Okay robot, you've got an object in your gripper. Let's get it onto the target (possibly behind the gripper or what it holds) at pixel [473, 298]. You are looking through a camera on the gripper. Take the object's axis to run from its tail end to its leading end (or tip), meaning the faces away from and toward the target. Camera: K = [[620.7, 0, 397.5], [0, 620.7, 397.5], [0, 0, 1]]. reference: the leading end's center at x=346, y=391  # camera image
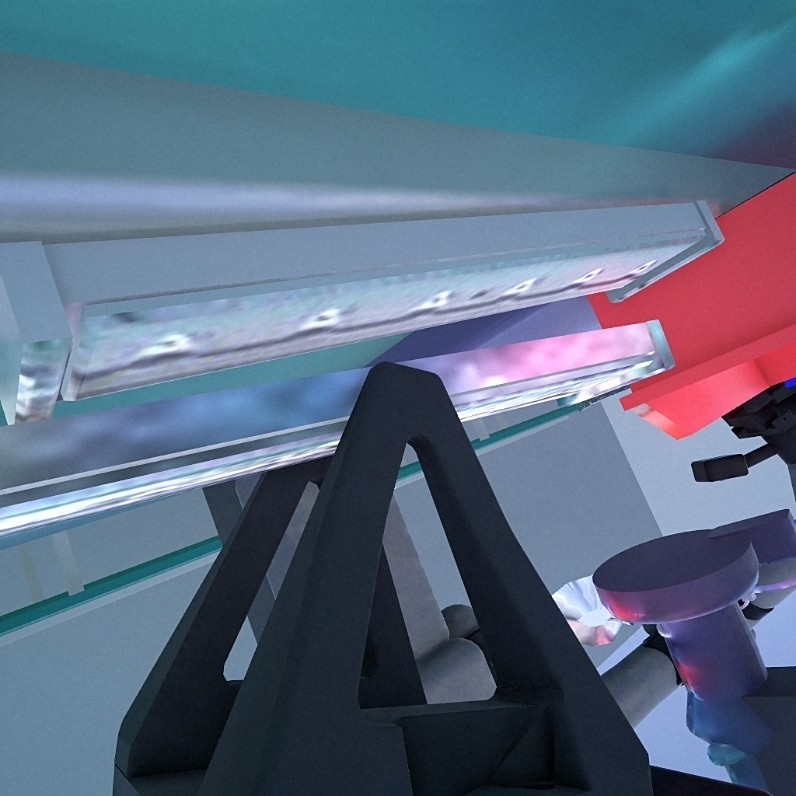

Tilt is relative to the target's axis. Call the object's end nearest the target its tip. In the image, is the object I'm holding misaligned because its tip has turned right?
Yes

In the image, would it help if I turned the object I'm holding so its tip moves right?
No

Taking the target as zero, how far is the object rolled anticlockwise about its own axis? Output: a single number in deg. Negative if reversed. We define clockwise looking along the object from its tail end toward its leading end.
1

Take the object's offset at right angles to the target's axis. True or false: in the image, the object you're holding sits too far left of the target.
True

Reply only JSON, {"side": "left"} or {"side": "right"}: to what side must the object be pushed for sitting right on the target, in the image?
{"side": "right"}

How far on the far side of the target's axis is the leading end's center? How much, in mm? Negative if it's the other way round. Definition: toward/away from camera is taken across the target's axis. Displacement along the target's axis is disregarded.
-6.8

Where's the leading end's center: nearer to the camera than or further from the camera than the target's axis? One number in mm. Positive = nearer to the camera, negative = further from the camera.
6.8

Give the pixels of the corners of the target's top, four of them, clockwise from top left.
x=87, y=322, x=709, y=236, x=620, y=289, x=62, y=406

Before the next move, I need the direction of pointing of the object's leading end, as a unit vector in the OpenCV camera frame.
[-0.29, -0.95, 0.14]

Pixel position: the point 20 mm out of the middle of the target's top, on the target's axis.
x=508, y=377

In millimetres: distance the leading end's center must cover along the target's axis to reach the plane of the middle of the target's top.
9.7 mm

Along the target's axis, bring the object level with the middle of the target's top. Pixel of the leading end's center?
x=330, y=351
